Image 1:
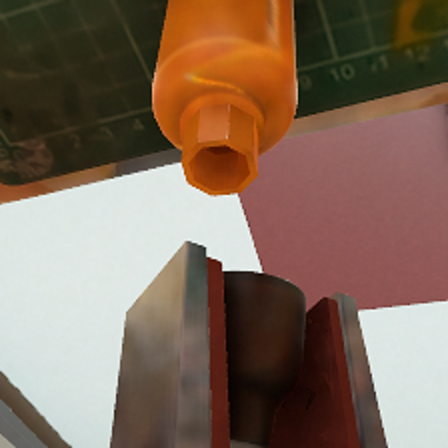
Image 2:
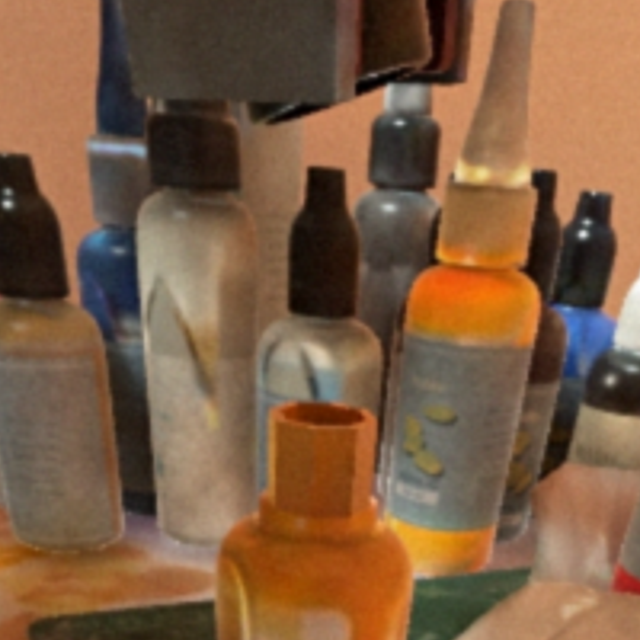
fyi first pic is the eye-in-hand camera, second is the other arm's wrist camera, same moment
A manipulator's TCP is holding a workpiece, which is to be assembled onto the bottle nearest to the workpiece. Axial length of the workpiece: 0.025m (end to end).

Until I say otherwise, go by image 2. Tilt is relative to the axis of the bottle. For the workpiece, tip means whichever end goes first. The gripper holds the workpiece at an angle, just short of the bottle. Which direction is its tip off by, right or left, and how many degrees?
Right, 18.0 degrees

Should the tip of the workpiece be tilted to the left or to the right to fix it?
The tip should be tilted to the left.

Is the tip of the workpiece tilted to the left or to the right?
The tip is tilted to the right.

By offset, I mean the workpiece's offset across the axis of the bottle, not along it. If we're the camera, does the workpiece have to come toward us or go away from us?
away from us

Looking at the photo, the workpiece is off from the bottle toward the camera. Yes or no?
Yes

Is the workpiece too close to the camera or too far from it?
Too close

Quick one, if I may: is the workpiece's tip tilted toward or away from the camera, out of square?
Toward
